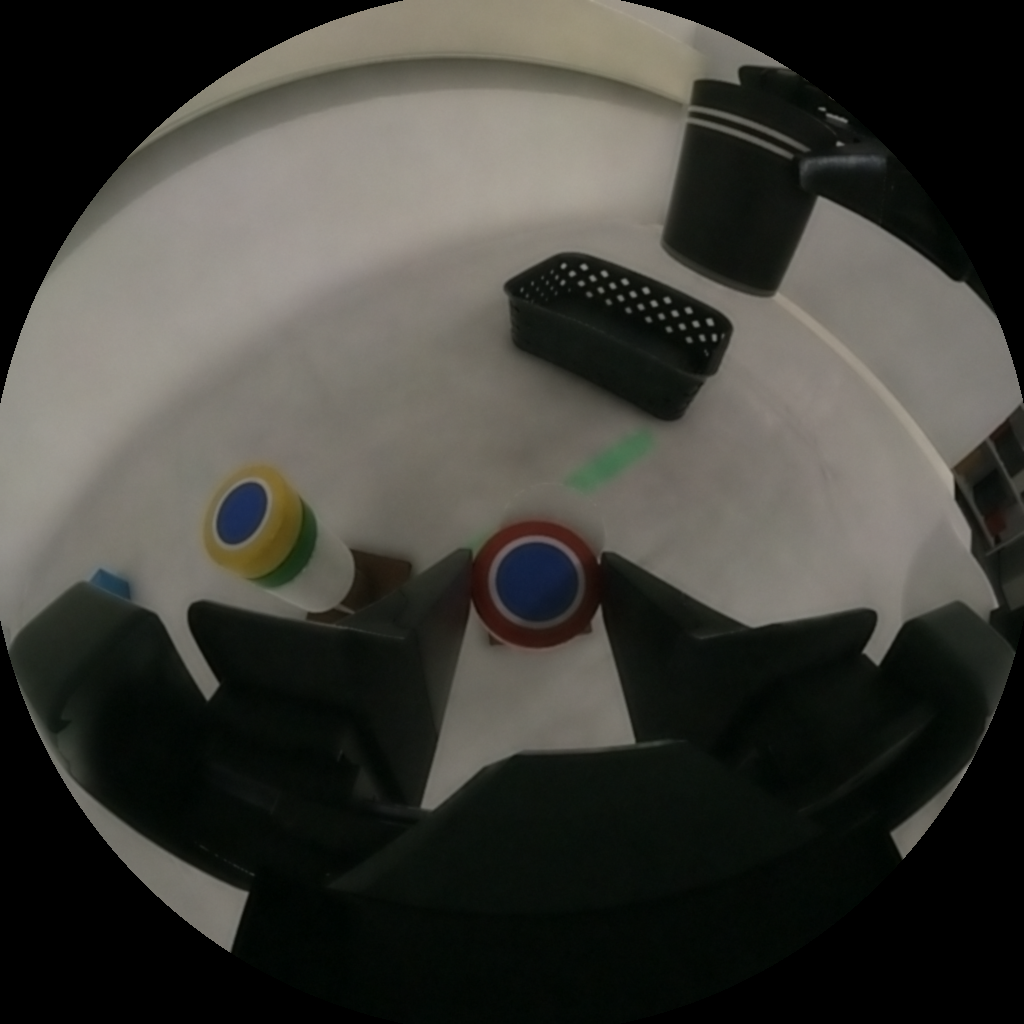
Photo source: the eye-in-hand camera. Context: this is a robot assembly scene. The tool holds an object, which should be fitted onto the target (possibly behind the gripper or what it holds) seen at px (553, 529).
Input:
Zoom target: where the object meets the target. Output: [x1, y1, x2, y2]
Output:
[340, 340, 800, 800]
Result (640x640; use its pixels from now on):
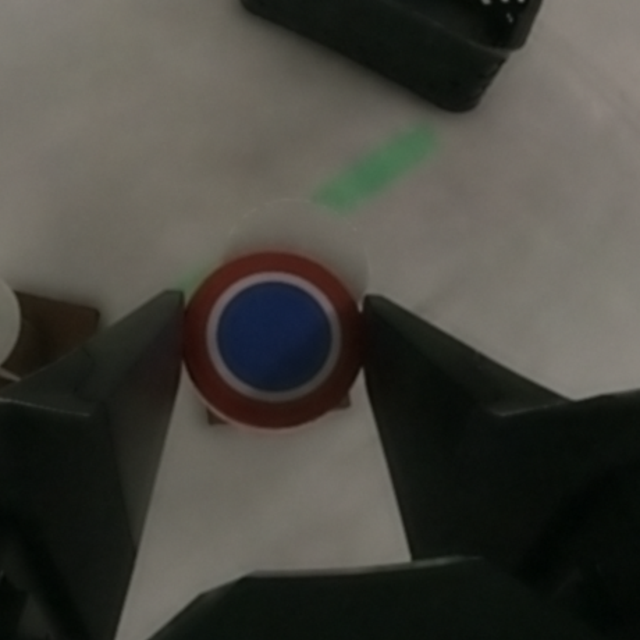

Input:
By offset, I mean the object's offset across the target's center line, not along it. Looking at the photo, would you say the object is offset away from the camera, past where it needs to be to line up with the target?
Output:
No

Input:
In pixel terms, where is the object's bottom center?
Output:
(269, 349)

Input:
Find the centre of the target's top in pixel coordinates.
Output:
(297, 262)

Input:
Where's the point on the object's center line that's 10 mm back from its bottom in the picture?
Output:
(273, 338)

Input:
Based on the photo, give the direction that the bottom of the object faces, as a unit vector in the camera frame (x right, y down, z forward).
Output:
[-0.02, 0.44, 0.90]

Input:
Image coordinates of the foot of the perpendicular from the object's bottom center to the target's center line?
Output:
(297, 260)

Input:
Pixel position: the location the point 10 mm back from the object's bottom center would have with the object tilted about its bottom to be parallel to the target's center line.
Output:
(273, 338)

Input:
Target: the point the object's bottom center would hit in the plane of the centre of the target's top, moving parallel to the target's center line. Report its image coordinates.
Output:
(269, 350)
